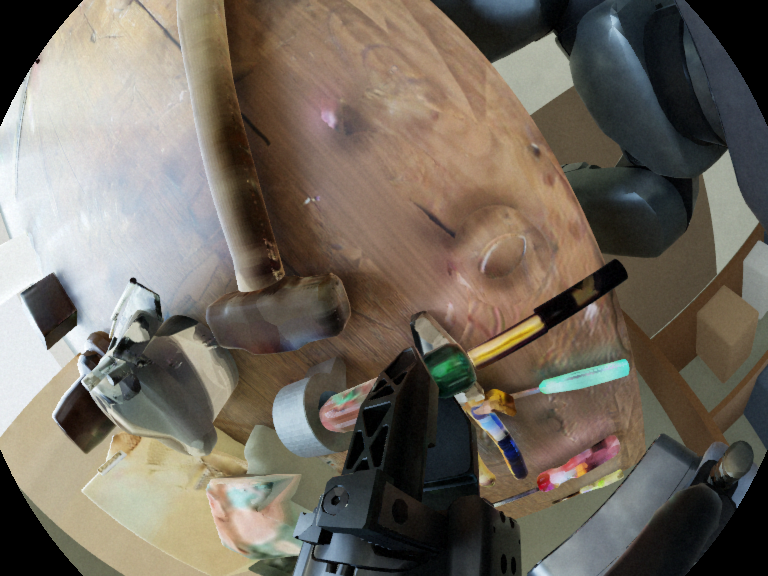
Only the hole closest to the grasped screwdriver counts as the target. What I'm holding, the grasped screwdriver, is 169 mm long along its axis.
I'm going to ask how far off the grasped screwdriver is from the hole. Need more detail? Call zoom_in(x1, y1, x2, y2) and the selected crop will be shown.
zoom_in(260, 360, 380, 480)
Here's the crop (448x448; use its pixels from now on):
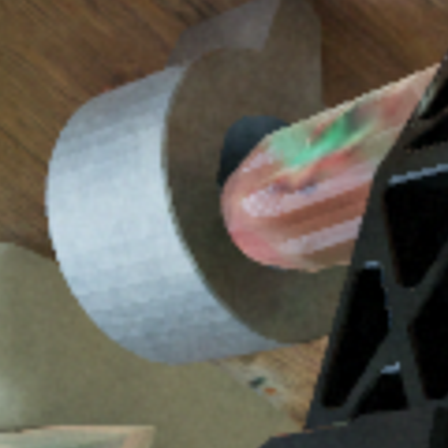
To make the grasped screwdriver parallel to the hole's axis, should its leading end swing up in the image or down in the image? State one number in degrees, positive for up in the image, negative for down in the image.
3
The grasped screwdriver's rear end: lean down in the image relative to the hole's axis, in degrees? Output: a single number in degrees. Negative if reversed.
-3
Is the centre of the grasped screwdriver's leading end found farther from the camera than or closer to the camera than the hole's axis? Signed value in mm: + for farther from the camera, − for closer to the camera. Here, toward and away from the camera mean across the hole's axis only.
-12.9
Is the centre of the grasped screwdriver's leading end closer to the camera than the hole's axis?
yes
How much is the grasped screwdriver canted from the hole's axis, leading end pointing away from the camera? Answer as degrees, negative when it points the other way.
-2
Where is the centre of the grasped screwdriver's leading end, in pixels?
(254, 218)
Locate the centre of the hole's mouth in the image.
(277, 191)
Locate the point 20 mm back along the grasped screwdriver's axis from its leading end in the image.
(360, 179)
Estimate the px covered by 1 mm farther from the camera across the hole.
3.7
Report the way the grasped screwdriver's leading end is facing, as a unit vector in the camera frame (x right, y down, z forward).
[-0.83, 0.48, 0.27]
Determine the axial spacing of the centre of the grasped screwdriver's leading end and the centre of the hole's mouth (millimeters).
4.2 mm
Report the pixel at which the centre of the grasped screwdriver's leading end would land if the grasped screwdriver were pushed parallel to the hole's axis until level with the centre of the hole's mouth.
(234, 223)
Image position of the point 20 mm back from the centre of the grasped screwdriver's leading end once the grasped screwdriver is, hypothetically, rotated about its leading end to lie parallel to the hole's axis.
(360, 187)
